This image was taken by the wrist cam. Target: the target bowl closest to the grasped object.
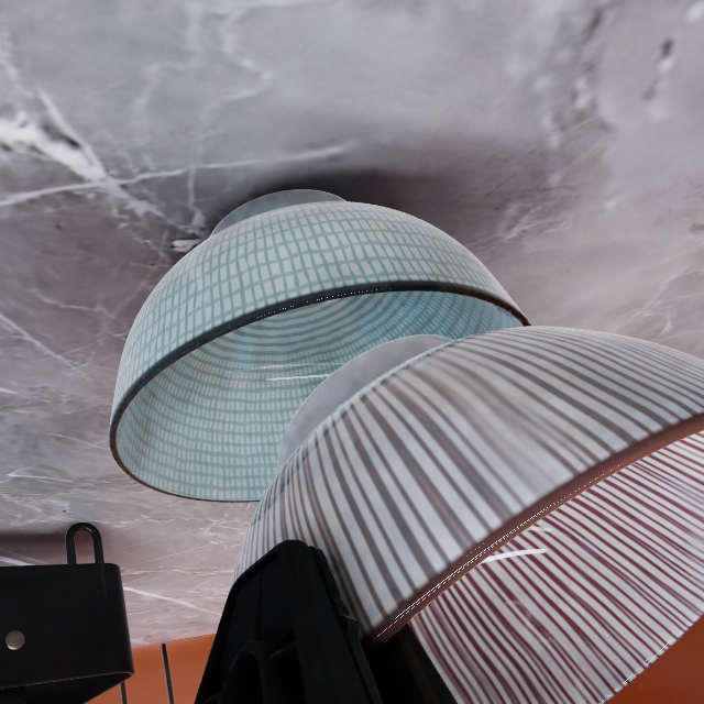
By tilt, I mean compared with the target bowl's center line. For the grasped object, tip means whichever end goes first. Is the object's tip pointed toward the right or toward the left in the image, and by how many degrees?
Toward the left, 16°

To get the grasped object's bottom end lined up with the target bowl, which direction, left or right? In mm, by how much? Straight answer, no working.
11 mm left

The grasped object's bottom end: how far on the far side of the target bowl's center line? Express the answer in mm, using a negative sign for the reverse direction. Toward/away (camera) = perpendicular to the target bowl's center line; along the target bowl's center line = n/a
-32

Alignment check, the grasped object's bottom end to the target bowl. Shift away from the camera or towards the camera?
away

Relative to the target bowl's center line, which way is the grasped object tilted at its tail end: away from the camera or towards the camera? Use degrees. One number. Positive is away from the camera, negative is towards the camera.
-12
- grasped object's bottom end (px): (379, 422)
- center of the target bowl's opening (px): (330, 414)
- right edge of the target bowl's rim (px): (529, 356)
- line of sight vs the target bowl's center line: 66°
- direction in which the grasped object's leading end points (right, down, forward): [-0.48, -0.62, 0.62]
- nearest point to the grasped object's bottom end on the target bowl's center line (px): (349, 481)
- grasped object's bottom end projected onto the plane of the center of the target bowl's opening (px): (356, 347)
